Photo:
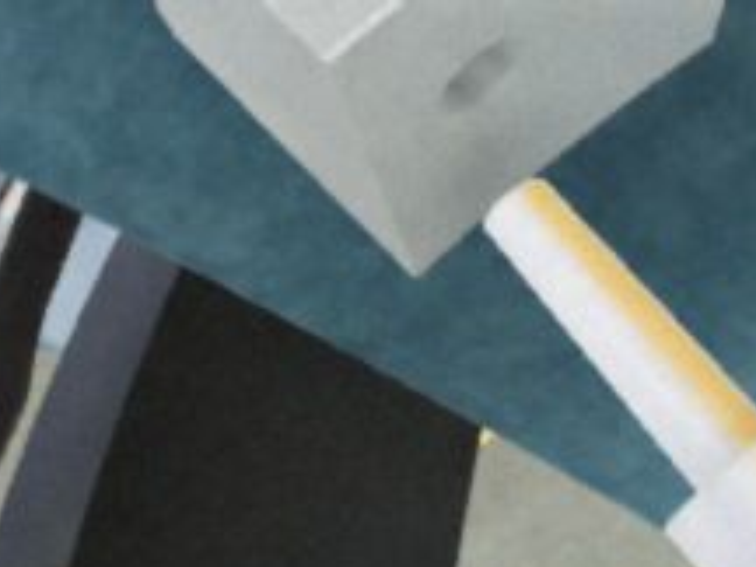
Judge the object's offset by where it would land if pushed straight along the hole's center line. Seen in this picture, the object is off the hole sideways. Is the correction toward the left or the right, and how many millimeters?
Toward the right, 5.1 mm
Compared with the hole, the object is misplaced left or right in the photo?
Left
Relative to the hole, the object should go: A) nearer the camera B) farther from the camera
A
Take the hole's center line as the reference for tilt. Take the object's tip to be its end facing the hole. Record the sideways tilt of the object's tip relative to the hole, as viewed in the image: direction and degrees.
Right, 3°
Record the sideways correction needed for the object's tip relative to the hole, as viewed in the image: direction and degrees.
Left, 3°
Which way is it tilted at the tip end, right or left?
right
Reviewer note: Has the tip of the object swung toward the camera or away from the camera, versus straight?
The tip has swung 3° away from the camera.
